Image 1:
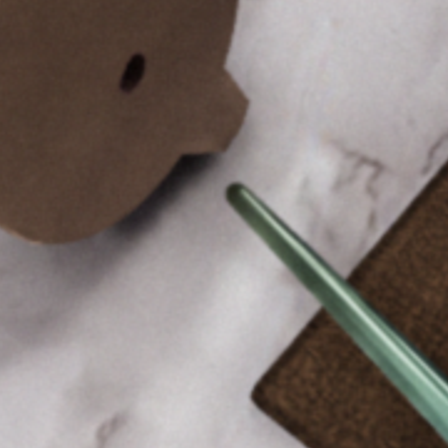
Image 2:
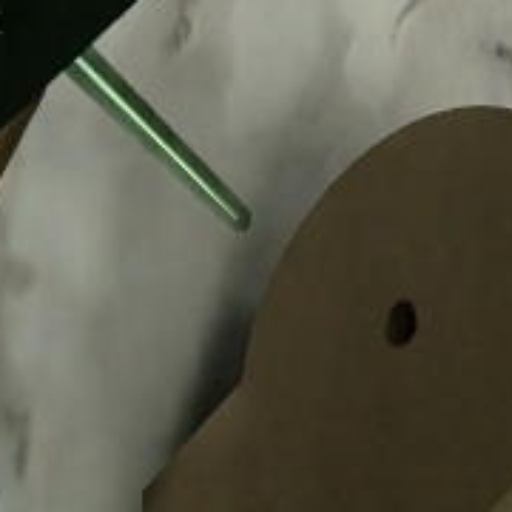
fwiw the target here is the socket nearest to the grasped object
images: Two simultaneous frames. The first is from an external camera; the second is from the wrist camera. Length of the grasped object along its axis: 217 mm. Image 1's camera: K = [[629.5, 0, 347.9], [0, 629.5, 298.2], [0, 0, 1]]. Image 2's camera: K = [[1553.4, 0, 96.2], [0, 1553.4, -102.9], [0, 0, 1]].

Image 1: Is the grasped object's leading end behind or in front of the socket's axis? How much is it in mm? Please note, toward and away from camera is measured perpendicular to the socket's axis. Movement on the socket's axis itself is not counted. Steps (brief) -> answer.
Image 1: leading end at (229, 186), socket at (133, 73)
Image 2: leading end at (247, 226), socket at (400, 324)
Let g be the gap along the axis, d the offset away from image 1's camera, and s the offset downward in image 1
s ≈ 6.2 mm
In image 1 it looks 14.9 mm out along the axis: 0.87 g + 0.5 d - 0.02 s = 14.9
In image 2 it looks -0.9 mm across the axis (down is positive): 0.78 d - 0.63 s = -0.9
Solving: g = 15.1 mm, d = 3.9 mm
=> 3.9 mm behind

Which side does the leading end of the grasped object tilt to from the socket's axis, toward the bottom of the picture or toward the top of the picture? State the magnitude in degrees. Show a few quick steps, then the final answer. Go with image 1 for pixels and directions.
Leading end at (229, 186)
30 mm back along its center line: (404, 361)
If it were straight, that would be at (445, 307)
The difference has a component of 65.0 px toward the bottom of the picture
At about 8.51 px/mm, that's 65.0 / 8.51 = 7.6 mm
Its rear end leans asin(7.6 / 30) = 15° that way, so its leading end points toward the top of the picture
=> 15° up

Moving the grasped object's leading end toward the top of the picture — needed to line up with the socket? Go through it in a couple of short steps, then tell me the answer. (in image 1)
Leading end at (229, 186), socket at (133, 73)
Gap along the axis ≈ 15.2 mm
Pushed straight in, it lands at (125, 128)
Its miss has a component of 51.9 px toward the bottom of the picture
Scale that way ≈ 8.33 px/mm
Offset = 51.9 / 8.33 = 6.2 mm
=> Yes

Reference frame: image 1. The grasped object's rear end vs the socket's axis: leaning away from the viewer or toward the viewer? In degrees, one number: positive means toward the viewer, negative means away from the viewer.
5

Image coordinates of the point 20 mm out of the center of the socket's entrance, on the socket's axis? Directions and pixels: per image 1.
(279, 154)

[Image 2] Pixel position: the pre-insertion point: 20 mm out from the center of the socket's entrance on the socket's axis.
(240, 234)

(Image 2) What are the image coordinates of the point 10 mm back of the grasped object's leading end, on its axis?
(174, 158)

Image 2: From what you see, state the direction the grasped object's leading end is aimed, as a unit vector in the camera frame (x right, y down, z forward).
[0.71, 0.68, 0.18]

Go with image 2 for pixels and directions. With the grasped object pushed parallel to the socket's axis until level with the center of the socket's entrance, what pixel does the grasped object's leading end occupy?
(363, 292)
